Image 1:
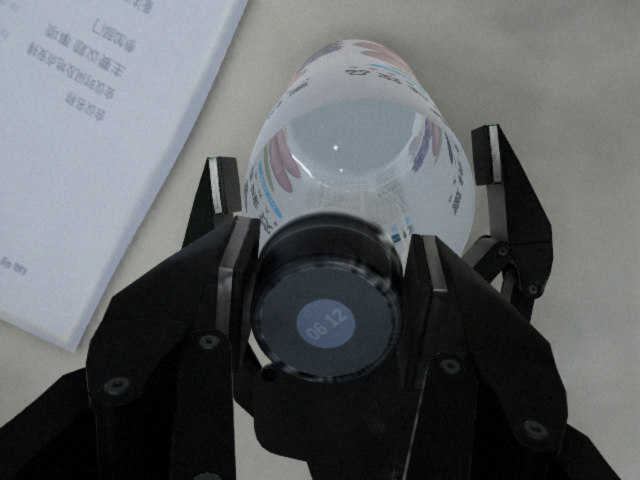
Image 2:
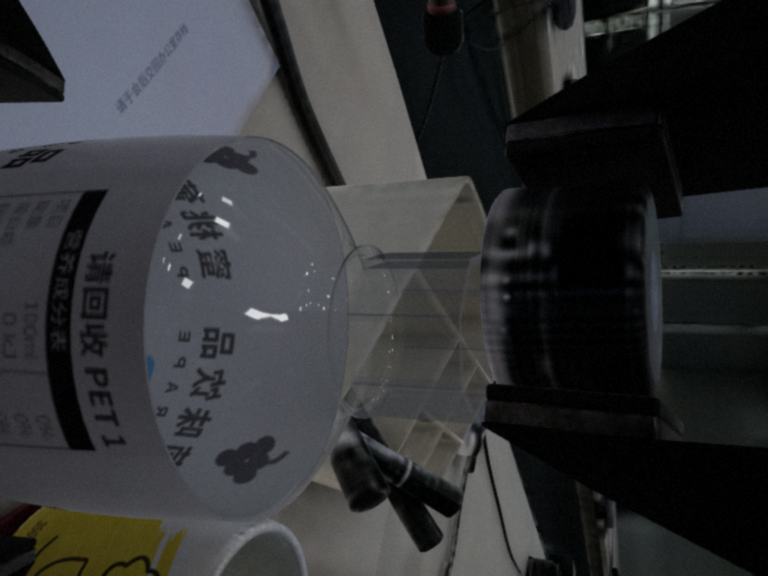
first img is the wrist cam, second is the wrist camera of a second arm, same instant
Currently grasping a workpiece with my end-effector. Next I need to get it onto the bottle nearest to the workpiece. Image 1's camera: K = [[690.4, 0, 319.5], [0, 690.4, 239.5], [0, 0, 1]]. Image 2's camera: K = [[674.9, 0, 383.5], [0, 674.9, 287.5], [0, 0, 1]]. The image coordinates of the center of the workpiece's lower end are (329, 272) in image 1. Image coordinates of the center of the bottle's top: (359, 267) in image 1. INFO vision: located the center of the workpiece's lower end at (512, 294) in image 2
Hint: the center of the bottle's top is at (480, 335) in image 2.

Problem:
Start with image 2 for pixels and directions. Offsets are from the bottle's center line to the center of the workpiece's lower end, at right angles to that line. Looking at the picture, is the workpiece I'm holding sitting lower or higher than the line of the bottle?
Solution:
higher

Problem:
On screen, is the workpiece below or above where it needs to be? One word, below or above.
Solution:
above

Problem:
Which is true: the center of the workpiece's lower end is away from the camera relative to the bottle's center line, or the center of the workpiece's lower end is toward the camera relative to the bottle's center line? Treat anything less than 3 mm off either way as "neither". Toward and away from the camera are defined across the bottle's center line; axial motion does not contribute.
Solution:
neither

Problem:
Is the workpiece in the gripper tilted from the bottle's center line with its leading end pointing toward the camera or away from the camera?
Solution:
Away

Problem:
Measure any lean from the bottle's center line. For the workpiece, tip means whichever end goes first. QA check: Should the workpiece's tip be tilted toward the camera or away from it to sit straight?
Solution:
The tip should be tilted 5.7° toward the camera.

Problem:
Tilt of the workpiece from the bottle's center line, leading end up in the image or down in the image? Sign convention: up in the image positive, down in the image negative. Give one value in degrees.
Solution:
-1.4
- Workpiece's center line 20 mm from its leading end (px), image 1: (326, 324)
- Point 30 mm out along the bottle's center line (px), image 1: (361, 333)
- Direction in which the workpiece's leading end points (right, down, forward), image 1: [0.05, -0.46, 0.89]
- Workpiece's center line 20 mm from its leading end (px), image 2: (652, 291)
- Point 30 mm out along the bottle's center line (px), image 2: (697, 342)
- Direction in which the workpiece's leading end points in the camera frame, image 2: [-0.90, 0.02, 0.45]
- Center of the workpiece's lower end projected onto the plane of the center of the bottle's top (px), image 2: (483, 294)
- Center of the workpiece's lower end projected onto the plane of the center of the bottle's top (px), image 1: (330, 264)

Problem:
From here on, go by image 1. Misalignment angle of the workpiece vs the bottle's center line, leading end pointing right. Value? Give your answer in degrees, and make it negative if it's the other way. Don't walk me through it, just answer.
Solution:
+0.5

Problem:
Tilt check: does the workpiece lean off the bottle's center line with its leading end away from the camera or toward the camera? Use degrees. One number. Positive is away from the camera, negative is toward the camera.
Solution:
-5.9

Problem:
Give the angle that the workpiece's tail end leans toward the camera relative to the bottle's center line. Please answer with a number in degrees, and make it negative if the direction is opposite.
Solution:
-5.9
